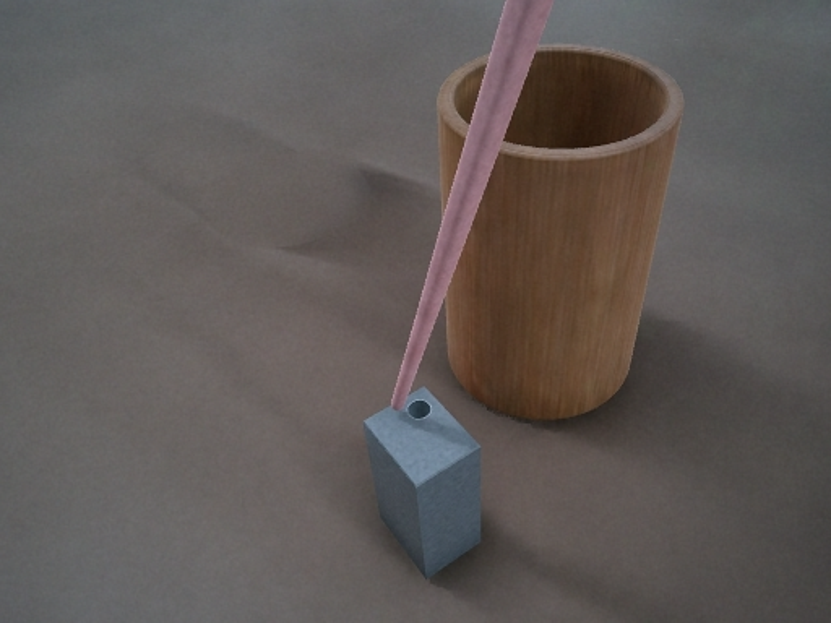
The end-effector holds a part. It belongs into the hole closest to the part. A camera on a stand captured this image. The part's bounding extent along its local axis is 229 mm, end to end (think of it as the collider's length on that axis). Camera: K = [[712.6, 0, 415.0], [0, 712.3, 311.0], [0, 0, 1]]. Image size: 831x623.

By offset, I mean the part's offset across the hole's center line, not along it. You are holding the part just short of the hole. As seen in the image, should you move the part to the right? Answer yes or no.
Yes
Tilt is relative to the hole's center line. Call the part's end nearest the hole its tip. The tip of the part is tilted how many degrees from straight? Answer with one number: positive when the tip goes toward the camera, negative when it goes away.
-8°
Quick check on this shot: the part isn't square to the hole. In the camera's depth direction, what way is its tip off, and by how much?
Away from the camera, 8°
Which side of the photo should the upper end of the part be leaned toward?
The left.
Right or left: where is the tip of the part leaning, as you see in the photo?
left
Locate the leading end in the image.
[396, 407]
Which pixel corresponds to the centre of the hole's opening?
[419, 409]
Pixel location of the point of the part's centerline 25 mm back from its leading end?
[410, 363]
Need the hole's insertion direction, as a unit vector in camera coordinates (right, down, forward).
[0.06, 0.72, 0.69]
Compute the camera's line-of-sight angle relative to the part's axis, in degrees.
33
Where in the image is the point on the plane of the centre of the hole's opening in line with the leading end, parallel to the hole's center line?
[397, 413]
